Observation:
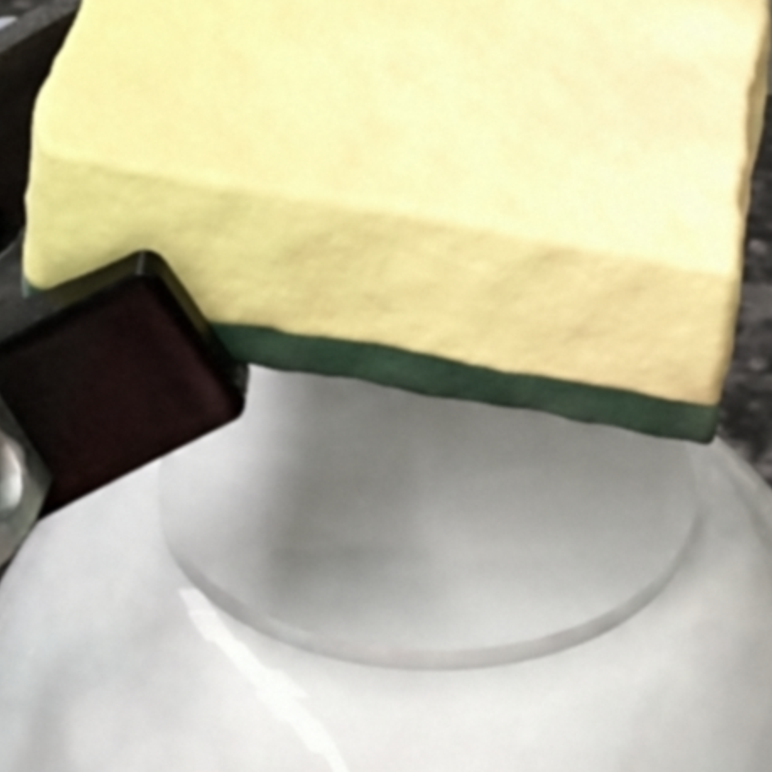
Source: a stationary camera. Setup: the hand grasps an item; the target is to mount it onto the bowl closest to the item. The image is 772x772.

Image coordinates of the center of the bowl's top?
[427, 483]
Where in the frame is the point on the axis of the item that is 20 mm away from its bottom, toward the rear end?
[419, 80]
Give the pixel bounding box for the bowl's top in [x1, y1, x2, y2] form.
[159, 326, 693, 649]
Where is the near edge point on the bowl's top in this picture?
[423, 654]
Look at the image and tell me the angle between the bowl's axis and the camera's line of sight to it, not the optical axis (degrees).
53°
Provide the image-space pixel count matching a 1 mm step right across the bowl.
8.5
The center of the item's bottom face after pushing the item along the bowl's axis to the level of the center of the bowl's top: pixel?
[389, 495]
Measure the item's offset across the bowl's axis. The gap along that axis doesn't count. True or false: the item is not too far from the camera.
True
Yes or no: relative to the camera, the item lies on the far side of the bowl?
No
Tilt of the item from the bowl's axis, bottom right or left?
Left
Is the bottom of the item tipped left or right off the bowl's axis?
Left
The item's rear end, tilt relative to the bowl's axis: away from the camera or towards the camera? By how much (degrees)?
Away, 4°
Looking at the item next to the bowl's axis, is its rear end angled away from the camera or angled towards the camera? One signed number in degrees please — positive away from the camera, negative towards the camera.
4
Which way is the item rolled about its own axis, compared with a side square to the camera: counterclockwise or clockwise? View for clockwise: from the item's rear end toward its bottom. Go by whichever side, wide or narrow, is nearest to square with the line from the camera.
Clockwise
